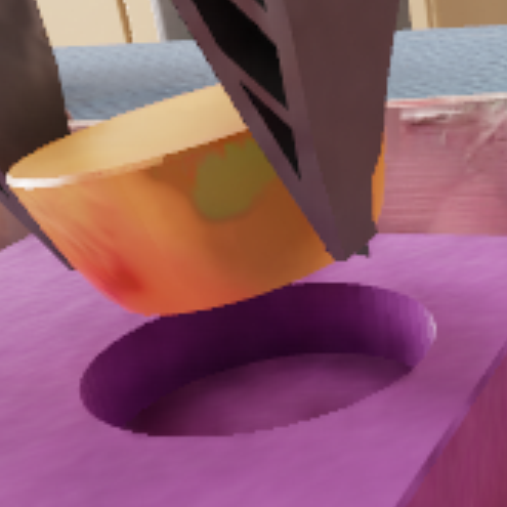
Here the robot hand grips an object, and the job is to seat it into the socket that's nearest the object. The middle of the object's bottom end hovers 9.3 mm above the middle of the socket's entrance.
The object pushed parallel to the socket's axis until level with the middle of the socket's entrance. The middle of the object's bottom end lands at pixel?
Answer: x=265, y=333
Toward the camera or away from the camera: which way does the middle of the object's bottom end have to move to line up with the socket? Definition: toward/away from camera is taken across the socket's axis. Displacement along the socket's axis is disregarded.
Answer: Toward
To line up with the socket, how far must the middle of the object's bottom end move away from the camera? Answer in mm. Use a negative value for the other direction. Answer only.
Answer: -4.3
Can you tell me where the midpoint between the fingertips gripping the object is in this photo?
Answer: x=256, y=239
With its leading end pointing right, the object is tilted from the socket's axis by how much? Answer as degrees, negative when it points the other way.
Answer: 8
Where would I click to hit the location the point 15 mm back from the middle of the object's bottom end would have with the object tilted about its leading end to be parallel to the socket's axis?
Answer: x=222, y=125
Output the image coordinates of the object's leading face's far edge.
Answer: x=243, y=225
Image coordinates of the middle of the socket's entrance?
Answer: x=261, y=349
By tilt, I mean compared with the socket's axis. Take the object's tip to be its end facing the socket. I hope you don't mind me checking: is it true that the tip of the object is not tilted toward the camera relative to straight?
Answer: No
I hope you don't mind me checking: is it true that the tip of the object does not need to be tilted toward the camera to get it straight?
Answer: Yes
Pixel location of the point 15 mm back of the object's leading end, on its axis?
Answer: x=202, y=128
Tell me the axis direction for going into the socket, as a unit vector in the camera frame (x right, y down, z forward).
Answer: [0.09, 0.91, 0.42]
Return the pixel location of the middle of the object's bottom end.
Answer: x=249, y=257
